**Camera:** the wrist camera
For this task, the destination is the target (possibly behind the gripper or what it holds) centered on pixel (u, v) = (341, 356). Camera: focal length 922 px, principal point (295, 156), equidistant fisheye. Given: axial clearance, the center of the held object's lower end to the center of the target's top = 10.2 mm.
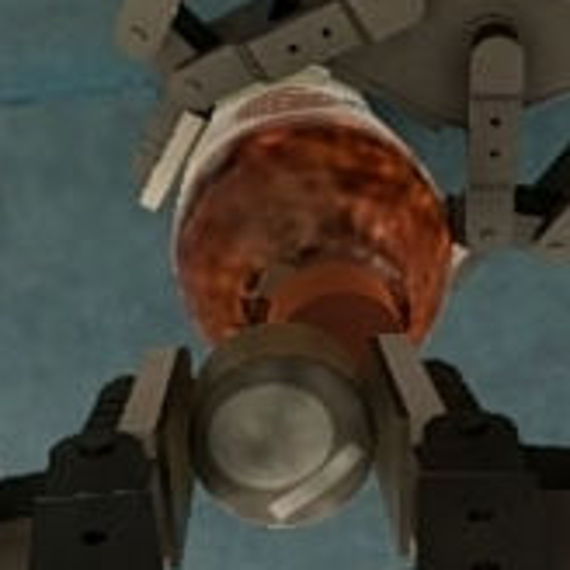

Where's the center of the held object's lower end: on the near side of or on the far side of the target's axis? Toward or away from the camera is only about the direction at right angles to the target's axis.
far side

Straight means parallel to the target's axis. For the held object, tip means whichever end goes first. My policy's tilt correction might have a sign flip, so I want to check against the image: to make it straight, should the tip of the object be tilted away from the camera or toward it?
The tip should be tilted toward the camera.

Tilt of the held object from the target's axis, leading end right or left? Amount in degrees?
1° right

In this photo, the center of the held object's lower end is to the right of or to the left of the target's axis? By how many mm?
12.2 mm left

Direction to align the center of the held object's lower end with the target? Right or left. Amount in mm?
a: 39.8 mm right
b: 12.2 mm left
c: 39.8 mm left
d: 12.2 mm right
d

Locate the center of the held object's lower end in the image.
(280, 407)

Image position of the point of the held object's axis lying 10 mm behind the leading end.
(282, 428)

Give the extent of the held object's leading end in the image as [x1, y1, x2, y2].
[190, 320, 370, 488]

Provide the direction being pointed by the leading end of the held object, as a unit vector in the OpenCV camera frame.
[-0.04, -0.07, 1.00]

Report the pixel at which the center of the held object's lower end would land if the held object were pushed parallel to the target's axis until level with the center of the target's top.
(277, 381)
